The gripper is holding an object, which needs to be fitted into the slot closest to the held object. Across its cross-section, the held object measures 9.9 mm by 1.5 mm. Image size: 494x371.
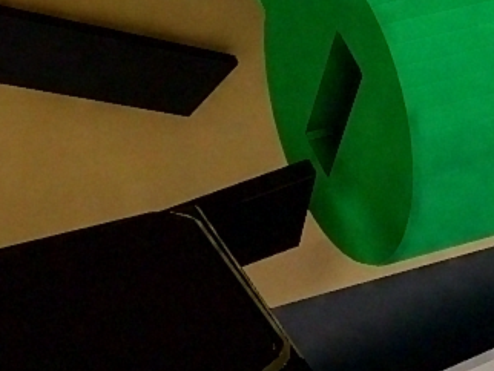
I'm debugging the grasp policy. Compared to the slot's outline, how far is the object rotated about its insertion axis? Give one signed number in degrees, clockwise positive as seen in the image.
2°
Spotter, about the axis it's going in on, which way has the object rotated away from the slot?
Clockwise
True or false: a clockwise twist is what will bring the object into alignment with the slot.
False
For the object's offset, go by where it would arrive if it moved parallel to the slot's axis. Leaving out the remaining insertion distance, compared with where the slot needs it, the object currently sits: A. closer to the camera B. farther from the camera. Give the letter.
A
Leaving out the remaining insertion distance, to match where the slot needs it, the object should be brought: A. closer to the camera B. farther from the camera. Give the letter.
B
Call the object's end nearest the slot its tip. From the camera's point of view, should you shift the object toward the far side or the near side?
The far side
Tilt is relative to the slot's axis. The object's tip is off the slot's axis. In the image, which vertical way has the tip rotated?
Up
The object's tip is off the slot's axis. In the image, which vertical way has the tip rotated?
Up
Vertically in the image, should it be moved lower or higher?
Higher
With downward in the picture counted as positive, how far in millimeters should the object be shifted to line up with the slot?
-6 mm
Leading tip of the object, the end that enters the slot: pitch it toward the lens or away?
Away
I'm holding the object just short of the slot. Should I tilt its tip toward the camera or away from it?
Away from the camera.
